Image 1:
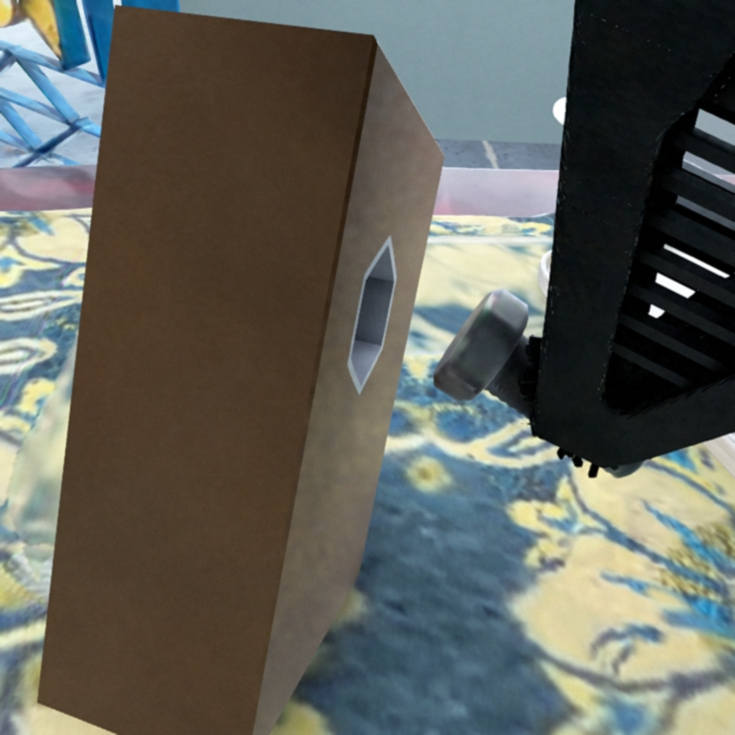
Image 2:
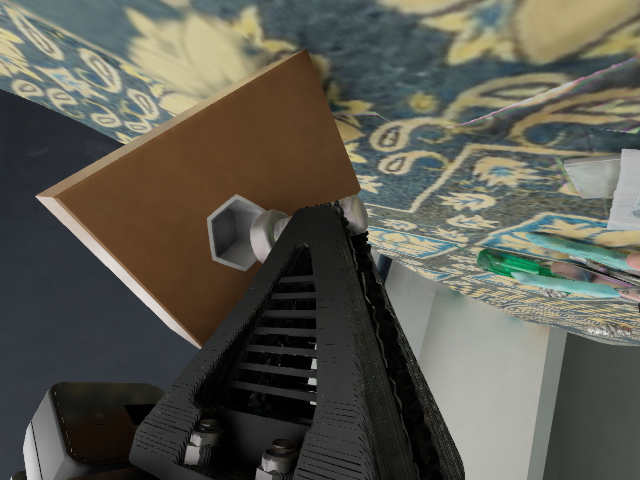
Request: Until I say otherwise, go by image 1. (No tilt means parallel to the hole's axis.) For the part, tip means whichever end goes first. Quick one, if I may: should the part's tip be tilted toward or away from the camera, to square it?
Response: Away
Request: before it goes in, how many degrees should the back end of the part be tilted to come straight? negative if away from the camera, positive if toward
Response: +9°
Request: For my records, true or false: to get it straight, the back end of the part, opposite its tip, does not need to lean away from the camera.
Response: True
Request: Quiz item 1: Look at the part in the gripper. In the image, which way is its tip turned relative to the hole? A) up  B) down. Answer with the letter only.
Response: A
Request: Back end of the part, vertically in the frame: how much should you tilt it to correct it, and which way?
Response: 22°, up
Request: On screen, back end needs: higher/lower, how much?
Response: Higher, 22°
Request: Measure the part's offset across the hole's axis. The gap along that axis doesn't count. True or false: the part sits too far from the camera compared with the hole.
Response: False
